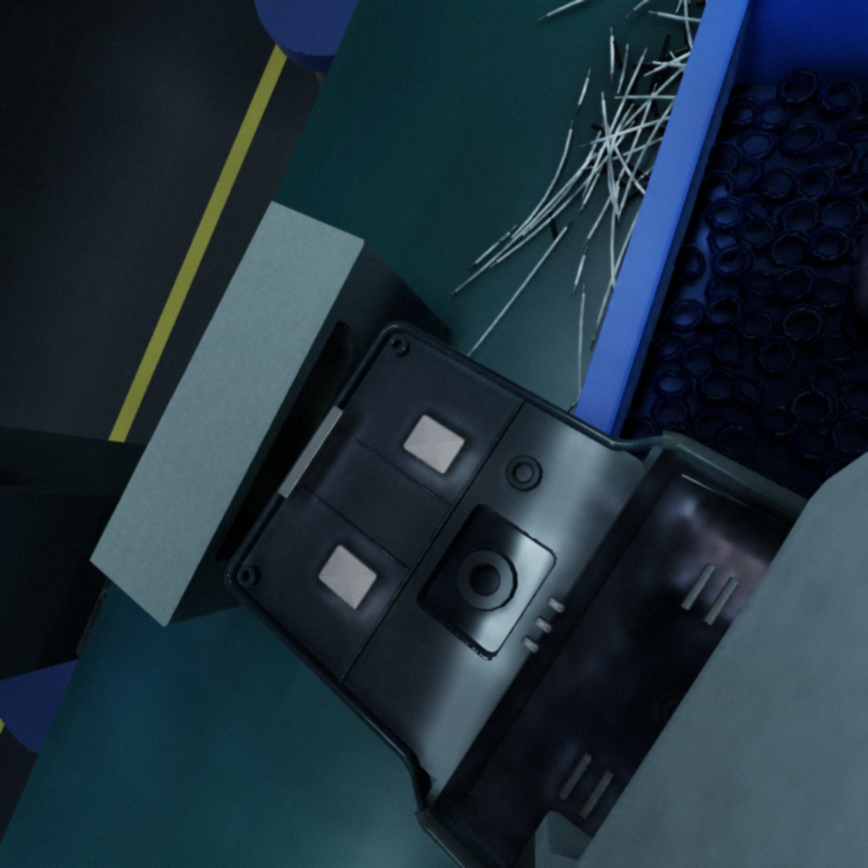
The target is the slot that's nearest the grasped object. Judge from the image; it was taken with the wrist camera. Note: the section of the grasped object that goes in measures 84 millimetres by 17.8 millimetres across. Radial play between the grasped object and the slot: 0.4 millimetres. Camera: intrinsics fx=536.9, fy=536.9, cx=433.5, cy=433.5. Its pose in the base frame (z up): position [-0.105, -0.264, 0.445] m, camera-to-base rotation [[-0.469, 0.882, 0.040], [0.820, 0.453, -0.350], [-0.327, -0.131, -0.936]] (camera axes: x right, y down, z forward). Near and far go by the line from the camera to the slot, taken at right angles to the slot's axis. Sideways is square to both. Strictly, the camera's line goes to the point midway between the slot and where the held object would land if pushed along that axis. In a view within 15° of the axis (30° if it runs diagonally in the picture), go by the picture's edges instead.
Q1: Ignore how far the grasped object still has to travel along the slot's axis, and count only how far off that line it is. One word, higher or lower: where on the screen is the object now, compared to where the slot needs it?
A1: higher
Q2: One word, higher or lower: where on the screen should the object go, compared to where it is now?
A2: lower
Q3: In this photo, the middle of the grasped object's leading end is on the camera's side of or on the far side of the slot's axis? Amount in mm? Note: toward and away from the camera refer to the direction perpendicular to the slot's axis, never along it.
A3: camera's side, 20 mm
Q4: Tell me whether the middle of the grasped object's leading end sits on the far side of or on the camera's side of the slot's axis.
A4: camera's side
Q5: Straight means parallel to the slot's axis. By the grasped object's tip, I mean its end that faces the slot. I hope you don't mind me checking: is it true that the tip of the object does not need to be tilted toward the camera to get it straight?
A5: No
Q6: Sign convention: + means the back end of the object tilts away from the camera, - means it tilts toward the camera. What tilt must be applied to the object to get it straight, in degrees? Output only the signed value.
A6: +2
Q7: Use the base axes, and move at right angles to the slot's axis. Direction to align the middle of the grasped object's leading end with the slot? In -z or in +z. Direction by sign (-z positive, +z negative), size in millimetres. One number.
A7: 19
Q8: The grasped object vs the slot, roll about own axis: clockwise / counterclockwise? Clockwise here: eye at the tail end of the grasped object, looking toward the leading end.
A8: clockwise
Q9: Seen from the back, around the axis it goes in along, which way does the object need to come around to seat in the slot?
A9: Counterclockwise
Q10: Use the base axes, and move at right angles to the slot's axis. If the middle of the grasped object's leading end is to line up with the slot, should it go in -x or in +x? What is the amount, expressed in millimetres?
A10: +x, 6 mm
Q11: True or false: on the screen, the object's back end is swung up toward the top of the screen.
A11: False
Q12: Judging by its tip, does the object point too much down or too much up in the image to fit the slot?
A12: up
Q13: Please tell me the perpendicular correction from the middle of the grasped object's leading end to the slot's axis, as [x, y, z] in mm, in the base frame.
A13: [6.4, 0.0, -18.7]
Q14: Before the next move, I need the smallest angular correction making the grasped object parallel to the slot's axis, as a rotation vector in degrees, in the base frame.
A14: [-2, 0, 4]
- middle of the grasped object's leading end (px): [319, 451]
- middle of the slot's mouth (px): [291, 444]
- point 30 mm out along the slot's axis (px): [363, 489]
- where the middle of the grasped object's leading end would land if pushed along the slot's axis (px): [264, 417]
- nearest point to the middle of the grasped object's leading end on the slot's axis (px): [341, 476]
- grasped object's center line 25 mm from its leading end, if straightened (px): [391, 496]
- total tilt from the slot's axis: 4°
